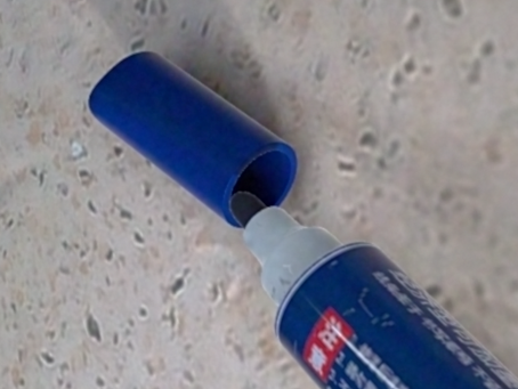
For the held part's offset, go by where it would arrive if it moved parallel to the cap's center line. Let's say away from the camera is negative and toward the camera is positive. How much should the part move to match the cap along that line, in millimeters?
-9.4 mm
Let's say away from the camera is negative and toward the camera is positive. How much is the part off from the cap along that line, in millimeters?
+9.4 mm
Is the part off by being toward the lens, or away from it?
Toward the lens, 9.4 mm.
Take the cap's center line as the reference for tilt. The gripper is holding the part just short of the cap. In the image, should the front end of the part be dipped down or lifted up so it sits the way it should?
down
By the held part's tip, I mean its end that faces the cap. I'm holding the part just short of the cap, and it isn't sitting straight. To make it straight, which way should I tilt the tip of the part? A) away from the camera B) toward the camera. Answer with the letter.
B
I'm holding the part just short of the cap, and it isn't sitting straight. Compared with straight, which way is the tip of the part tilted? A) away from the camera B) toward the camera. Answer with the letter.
A
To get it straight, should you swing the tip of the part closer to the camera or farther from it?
closer
